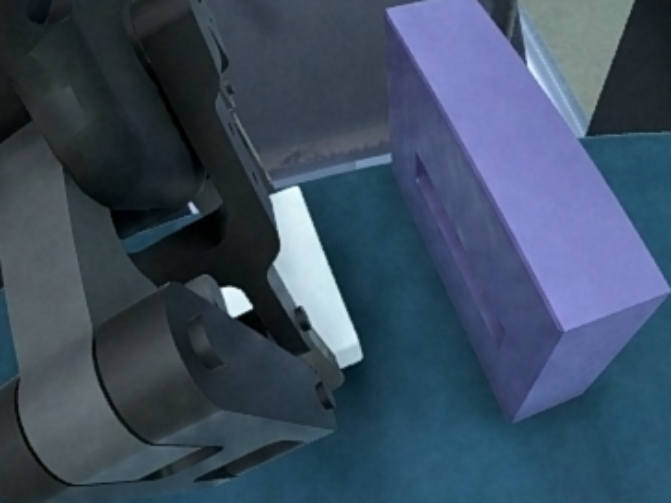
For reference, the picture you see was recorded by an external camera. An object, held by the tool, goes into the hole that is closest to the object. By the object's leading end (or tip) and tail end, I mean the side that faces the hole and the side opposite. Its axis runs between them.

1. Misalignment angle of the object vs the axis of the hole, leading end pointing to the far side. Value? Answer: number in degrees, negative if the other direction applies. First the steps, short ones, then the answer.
If it were straight, the object would be seen about 89° from end-on
It's seen about 87° from end-on
Its tail end leans 89 - 87 = 2° to the near side, so its leading end points to the far side
=> +2
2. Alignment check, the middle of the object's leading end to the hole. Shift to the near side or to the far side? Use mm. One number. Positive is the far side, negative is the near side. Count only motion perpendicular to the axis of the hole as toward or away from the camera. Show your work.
Leading end at (328, 267), hole at (455, 245)
Gap along the axis ≈ 31.2 mm
Pushed straight in, it lands at (430, 231)
Its miss has a component of 18.9 px to the far side
Scale that way ≈ 0.82 px/mm
Offset = 18.9 / 0.82 = 23.0 mm
=> -23.0
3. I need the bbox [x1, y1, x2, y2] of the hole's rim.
[415, 149, 505, 352]
